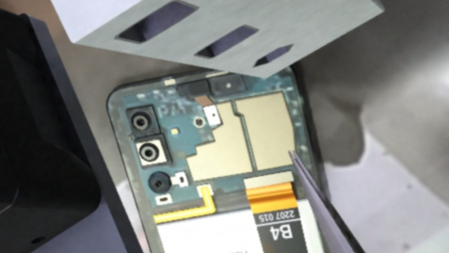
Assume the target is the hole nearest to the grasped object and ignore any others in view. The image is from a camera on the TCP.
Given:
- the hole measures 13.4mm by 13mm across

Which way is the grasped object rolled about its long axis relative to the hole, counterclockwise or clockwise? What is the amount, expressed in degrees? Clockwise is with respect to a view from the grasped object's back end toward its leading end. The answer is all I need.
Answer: counterclockwise, 5°
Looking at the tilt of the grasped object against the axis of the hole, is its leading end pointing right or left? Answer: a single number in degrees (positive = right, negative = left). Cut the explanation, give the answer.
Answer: -1
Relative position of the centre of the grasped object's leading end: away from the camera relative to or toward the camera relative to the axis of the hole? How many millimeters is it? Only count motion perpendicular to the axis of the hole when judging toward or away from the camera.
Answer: toward, 2.0 mm
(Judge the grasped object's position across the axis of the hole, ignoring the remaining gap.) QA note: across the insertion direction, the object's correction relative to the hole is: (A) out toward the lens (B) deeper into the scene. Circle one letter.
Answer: B
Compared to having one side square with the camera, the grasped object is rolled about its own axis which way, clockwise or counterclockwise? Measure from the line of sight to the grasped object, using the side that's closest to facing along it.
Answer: counterclockwise
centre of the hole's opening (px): (226, 42)
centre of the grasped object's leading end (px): (290, 150)
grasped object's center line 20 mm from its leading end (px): (332, 226)
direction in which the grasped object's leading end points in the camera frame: [-0.46, -0.86, 0.21]
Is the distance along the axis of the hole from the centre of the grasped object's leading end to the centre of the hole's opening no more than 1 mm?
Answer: no
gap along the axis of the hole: 30.6 mm
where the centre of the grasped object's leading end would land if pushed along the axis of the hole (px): (232, 37)
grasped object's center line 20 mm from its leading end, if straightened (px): (330, 227)
